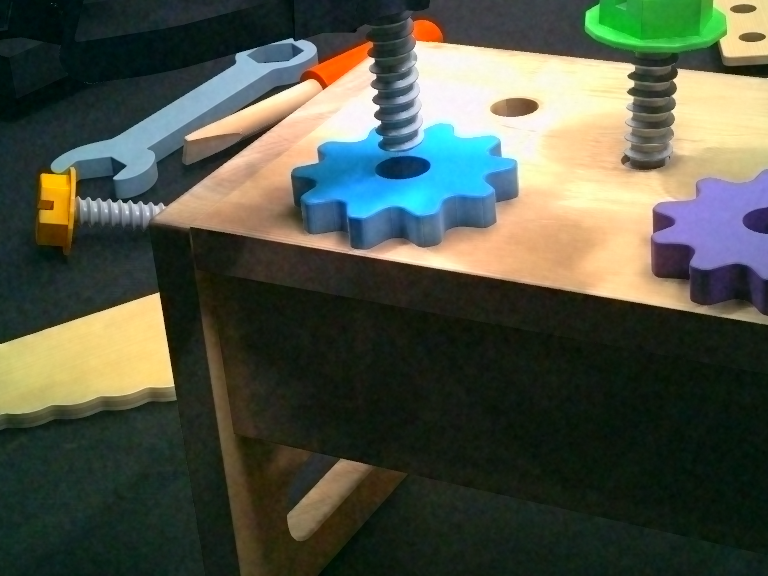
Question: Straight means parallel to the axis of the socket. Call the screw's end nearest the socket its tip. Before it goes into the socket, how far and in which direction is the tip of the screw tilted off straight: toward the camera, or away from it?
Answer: 4° away from the camera
